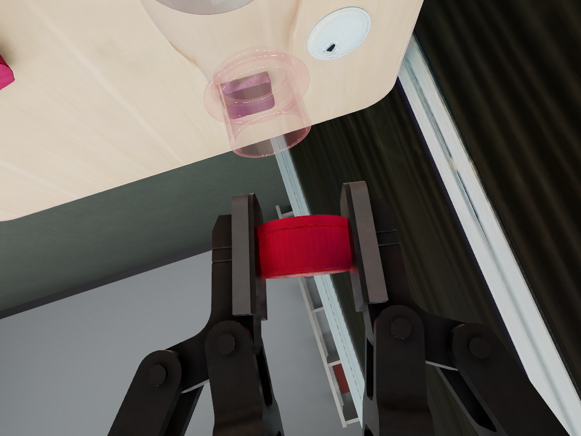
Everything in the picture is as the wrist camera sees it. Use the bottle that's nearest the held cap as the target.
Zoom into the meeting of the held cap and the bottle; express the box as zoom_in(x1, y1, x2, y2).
zoom_in(170, 80, 400, 310)
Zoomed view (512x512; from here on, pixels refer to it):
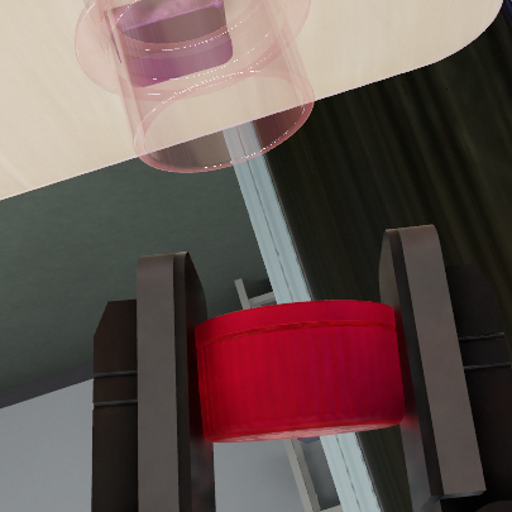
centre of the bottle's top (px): (225, 127)
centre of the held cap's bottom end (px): (294, 322)
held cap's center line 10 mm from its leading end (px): (301, 390)
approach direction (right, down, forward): [-0.29, -0.92, 0.25]
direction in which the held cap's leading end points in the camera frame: [-0.09, -0.98, 0.20]
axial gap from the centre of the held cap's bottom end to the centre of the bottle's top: 24.0 mm
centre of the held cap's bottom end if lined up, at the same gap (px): (279, 294)
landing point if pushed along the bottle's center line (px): (247, 177)

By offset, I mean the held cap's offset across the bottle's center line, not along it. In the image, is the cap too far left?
No

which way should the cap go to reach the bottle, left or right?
left

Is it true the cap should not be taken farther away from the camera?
Yes

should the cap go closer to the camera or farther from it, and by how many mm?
closer to the camera, 17.7 mm

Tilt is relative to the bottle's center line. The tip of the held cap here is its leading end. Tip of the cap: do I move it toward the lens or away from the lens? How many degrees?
Away from the lens, 2°

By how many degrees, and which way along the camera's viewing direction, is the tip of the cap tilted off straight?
2° toward the camera

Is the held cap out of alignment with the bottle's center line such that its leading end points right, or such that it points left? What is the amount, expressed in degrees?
12 degrees right

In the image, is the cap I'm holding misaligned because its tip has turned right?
Yes
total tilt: 12 degrees
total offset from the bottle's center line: 17.7 mm
